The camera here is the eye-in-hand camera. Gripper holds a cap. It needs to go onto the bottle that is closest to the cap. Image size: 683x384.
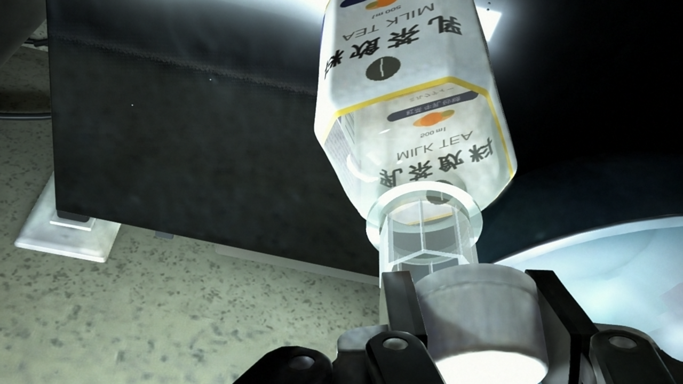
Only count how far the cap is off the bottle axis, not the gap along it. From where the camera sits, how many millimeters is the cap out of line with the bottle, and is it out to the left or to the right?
10.4 mm, to the right
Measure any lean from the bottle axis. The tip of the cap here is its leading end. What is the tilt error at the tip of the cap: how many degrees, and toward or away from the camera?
12° toward the camera
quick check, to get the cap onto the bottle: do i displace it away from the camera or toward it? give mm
away from the camera, 2.6 mm
